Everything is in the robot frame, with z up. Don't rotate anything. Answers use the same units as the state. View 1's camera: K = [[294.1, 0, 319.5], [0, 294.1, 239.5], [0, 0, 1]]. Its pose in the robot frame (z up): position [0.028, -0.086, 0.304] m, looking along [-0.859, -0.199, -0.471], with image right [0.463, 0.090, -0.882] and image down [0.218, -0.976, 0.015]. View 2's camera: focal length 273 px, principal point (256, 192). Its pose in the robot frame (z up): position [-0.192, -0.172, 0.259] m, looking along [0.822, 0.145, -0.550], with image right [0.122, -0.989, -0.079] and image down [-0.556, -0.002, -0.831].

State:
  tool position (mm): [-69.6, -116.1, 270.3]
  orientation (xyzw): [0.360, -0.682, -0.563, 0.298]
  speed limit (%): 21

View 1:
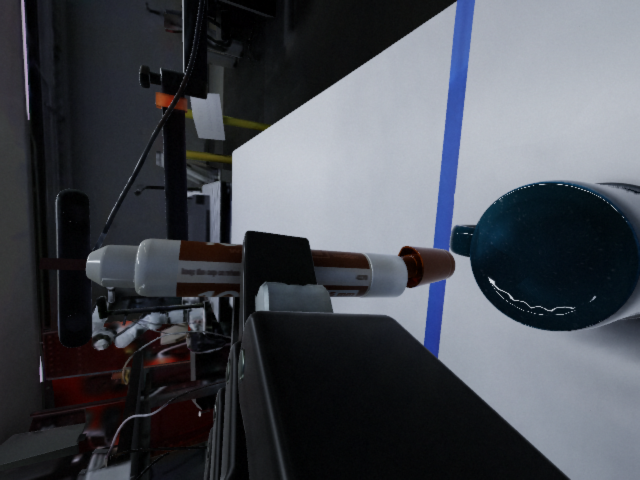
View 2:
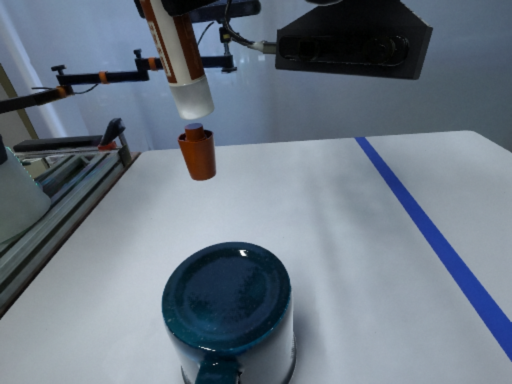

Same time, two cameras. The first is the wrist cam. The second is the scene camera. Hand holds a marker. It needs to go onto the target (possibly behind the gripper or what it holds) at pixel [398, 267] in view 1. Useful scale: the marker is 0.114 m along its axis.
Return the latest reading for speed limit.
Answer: 21%
